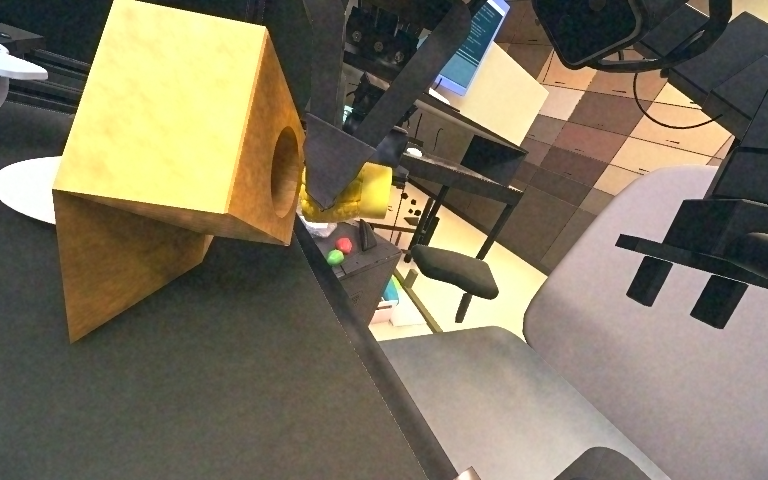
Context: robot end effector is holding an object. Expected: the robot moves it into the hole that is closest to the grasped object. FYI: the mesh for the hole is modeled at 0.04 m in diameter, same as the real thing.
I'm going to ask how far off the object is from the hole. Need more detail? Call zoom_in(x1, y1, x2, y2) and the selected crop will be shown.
zoom_in(230, 100, 430, 300)
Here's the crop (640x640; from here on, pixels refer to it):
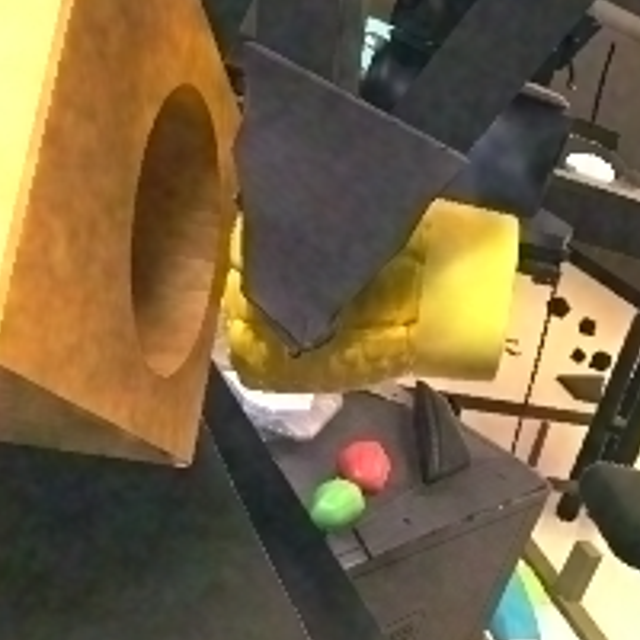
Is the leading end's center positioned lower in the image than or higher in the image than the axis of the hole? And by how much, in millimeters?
Lower, 2 mm
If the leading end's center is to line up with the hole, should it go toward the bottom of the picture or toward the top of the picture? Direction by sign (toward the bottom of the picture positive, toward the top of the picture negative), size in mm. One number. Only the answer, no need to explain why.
-2
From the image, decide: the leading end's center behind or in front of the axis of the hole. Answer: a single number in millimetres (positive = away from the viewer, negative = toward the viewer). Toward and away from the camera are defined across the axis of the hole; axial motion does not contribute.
10
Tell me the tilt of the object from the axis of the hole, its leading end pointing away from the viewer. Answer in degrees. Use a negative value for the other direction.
-0.4
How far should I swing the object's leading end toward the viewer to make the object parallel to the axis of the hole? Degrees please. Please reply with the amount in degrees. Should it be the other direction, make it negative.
-0.4
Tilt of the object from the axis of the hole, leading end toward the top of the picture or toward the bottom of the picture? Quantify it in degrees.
Down, 0.6 degrees
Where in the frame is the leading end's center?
(253, 263)
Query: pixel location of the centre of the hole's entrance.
(181, 235)
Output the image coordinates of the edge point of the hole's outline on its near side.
(131, 225)
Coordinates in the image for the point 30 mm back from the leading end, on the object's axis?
(448, 292)
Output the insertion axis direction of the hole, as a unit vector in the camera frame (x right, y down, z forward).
[-0.99, -0.14, -0.08]
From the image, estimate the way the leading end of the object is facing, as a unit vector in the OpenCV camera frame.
[-0.99, -0.13, -0.08]
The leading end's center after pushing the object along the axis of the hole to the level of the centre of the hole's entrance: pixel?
(199, 255)
